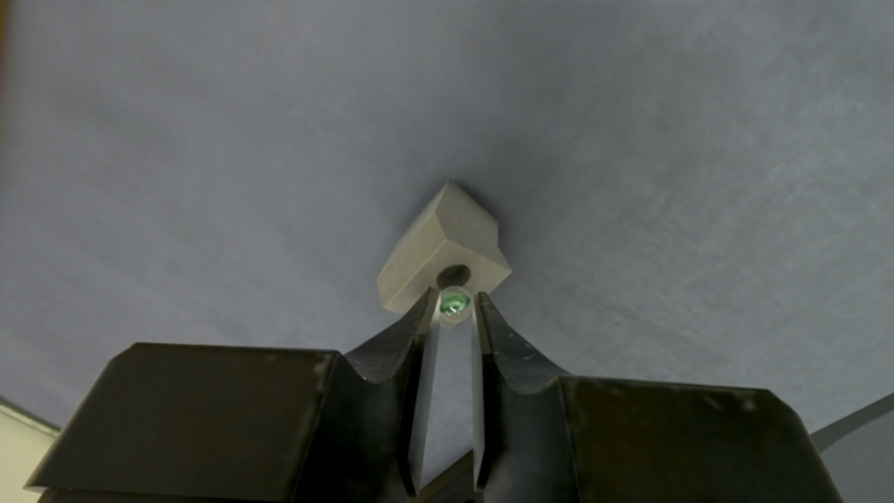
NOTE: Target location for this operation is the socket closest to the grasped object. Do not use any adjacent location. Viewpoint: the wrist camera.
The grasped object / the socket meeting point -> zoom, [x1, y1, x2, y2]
[400, 240, 500, 340]
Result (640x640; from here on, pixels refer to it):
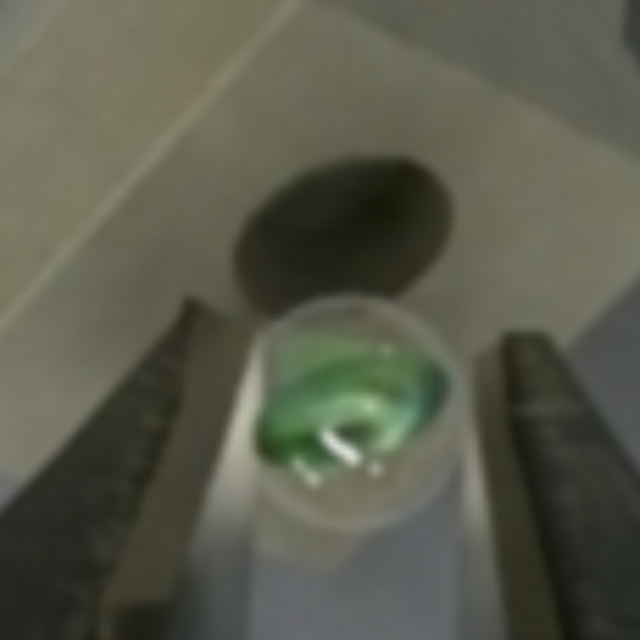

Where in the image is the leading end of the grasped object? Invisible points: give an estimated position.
x=318, y=317

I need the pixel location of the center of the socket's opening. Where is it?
x=343, y=241

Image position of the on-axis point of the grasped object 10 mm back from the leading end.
x=365, y=455

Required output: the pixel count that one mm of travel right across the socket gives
15.7

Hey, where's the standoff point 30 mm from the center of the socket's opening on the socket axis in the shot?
x=509, y=626

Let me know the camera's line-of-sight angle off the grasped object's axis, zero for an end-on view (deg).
60°

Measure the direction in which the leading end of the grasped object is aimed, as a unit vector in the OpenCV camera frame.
[-0.28, -0.77, 0.58]

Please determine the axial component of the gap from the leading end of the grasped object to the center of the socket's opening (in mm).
4.5 mm

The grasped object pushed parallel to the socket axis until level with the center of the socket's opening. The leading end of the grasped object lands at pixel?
x=297, y=266

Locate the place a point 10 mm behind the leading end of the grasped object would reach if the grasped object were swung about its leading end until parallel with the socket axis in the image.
x=368, y=439

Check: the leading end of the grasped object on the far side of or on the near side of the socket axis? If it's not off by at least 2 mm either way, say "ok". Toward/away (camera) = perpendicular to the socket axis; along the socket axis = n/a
ok

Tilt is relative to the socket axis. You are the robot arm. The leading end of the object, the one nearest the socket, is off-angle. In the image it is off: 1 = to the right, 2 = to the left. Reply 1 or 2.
1

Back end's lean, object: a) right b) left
b

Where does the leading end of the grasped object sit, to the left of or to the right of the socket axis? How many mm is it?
Left, 3.3 mm

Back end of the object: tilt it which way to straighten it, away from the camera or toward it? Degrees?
Toward the camera, 9°

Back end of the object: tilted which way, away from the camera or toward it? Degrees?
Away from the camera, 9°
